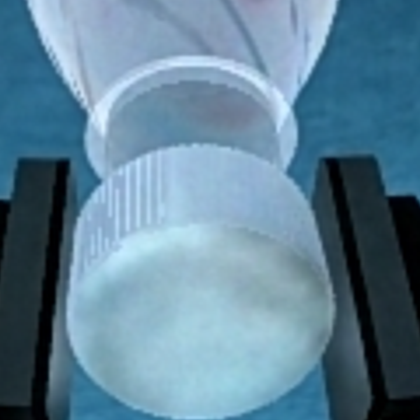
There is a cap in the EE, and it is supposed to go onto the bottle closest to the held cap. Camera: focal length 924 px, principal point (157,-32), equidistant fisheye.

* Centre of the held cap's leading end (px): (195,248)
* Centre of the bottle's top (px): (191,146)
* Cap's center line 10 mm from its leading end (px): (199,293)
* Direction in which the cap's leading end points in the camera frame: [-0.01, -0.30, 0.95]
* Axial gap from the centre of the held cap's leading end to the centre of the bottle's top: 20.0 mm
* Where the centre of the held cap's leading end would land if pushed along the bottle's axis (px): (191,145)
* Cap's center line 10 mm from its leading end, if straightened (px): (198,308)
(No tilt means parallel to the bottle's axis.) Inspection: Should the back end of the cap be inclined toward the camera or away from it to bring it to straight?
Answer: The back end should be inclined 16° away from the camera.
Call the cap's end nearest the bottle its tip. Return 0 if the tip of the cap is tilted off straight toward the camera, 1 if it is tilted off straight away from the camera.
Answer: 1
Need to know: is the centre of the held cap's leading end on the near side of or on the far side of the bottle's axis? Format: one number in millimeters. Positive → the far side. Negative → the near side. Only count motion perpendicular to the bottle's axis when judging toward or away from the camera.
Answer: -0.2
